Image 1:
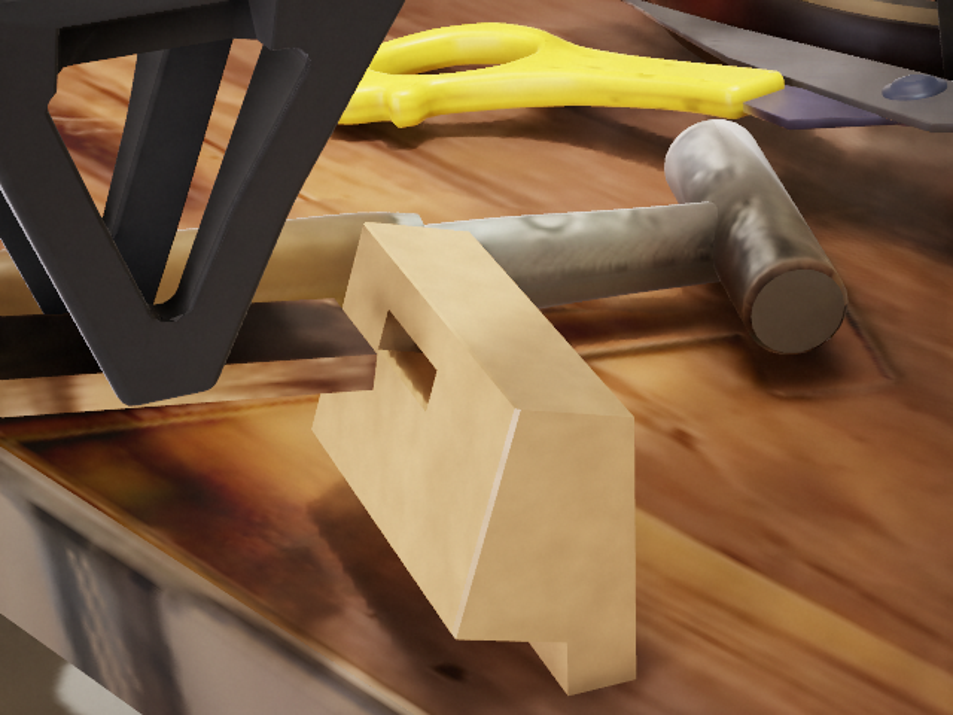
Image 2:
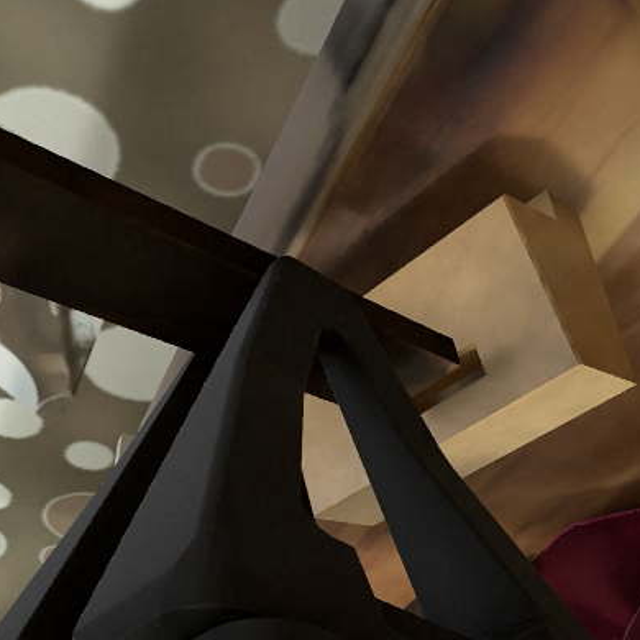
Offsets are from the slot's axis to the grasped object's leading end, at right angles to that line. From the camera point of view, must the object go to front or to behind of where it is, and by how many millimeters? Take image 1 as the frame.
To front, 0.8 mm

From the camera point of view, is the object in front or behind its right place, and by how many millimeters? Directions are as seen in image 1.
Behind, 0.8 mm

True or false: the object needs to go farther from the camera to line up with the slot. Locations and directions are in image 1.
False

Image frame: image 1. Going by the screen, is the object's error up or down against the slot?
The error is up on the screen.

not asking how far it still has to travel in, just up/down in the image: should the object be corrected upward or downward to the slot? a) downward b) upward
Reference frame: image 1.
a

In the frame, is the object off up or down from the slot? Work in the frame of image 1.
up

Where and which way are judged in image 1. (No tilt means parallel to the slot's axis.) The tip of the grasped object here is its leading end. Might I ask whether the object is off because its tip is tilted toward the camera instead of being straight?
Yes

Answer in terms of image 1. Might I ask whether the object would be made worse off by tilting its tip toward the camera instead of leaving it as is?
Yes

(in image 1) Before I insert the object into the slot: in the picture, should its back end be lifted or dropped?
Lifted
